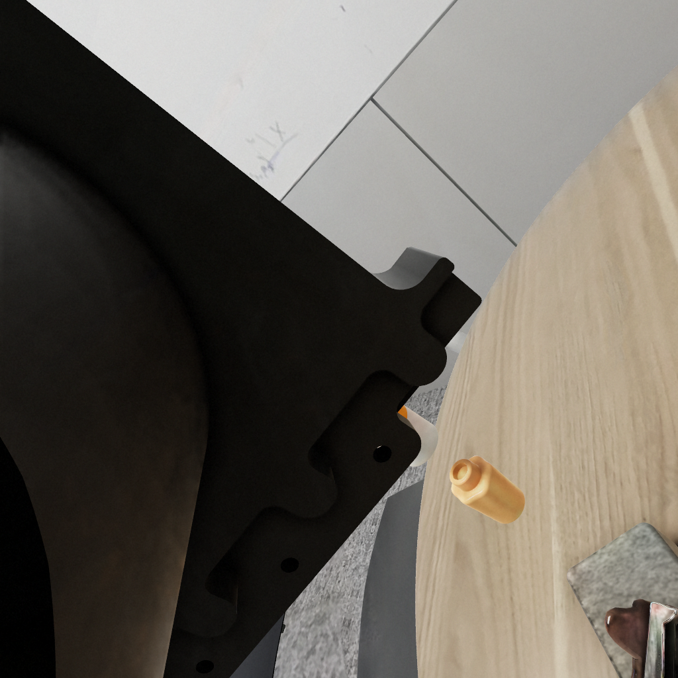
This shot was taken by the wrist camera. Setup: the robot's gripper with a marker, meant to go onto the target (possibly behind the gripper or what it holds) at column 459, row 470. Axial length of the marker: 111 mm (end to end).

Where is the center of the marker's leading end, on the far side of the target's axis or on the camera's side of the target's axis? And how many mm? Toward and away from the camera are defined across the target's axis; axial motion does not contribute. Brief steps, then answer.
Leading end at x=420, y=444, target at x=459, y=470
Gap along the axis ≈ 18.2 mm
Pushed straight on, it lands at x=453, y=467
Its miss has a component of 7.5 px away from the camera
Scale that way ≈ 1.81 px/mm
Offset = 7.5 / 1.81 = 4.1 mm
=> 4.1 mm to the far side
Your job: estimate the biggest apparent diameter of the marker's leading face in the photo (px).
47
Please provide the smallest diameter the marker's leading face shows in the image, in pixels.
30
